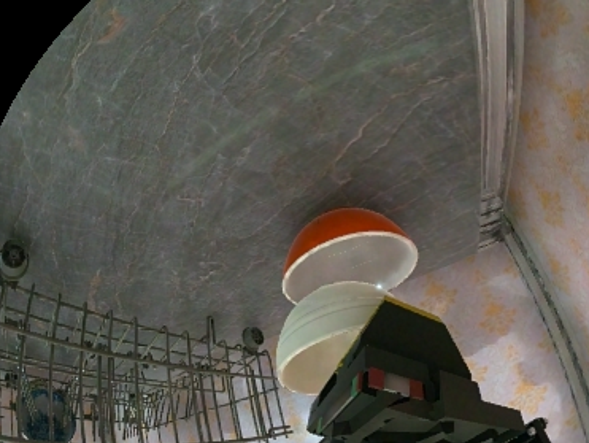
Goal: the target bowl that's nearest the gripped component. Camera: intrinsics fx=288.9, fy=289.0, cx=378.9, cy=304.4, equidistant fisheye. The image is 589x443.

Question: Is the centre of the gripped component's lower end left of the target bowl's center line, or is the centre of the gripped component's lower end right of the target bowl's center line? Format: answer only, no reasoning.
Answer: left
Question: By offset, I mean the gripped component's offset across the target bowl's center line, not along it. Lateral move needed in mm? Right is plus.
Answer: 18.7 mm
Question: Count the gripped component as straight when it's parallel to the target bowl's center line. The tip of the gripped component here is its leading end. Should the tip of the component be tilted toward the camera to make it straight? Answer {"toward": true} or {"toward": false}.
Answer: {"toward": true}
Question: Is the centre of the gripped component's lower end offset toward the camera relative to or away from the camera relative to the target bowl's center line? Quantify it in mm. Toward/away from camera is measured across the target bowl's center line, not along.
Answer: Hard to tell from this view: probably between 3.0 mm away and 16.0 mm away. I'd look again from closer, or from another side.
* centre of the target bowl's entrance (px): x=352, y=277
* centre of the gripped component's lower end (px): x=335, y=300
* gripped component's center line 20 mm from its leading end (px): x=341, y=319
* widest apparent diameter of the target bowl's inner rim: 132 px
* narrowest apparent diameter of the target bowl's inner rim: 64 px
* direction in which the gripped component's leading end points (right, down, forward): [-0.29, -0.80, 0.53]
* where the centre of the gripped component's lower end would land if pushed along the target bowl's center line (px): x=333, y=289
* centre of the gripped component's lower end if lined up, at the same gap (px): x=356, y=289
